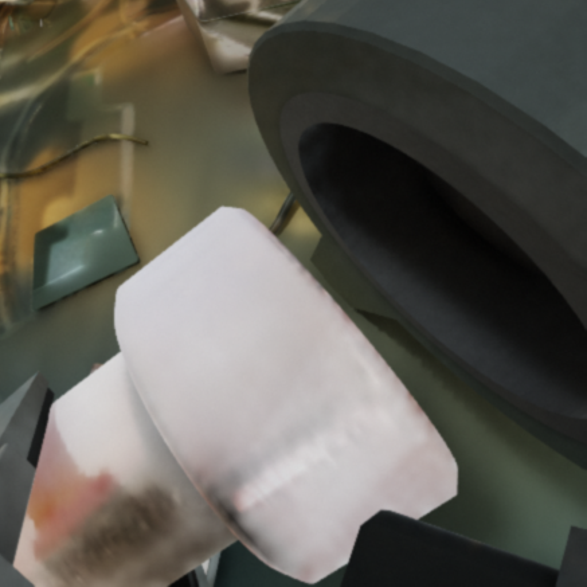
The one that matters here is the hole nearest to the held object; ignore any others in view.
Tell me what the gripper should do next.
Shift the held object 3 mm toward the viewer. Then guide it straight in.

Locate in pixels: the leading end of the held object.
(332, 326)

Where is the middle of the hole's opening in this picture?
(415, 264)

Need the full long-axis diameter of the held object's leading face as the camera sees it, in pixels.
355 px

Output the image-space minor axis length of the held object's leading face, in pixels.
31 px

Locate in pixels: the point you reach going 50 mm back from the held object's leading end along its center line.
(157, 451)

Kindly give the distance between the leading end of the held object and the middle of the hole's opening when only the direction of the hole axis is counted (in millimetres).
21 mm

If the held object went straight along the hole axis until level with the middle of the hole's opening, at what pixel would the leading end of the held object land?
(411, 267)

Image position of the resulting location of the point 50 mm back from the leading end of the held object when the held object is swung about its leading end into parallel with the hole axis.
(159, 456)
